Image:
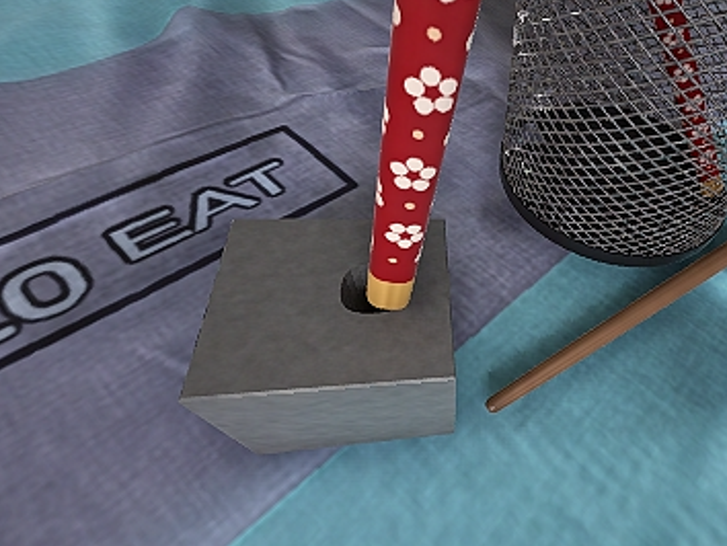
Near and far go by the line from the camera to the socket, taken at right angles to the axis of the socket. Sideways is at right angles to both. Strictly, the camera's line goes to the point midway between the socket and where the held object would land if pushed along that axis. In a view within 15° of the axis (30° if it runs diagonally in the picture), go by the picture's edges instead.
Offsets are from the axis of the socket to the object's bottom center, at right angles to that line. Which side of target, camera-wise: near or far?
Near.

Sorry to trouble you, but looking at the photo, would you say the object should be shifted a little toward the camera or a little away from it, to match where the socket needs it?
away

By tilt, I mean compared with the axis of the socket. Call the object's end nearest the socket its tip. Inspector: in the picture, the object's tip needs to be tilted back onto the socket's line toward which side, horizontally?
Right

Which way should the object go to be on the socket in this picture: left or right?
left

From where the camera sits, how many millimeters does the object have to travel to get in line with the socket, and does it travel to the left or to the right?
2.3 mm, to the left
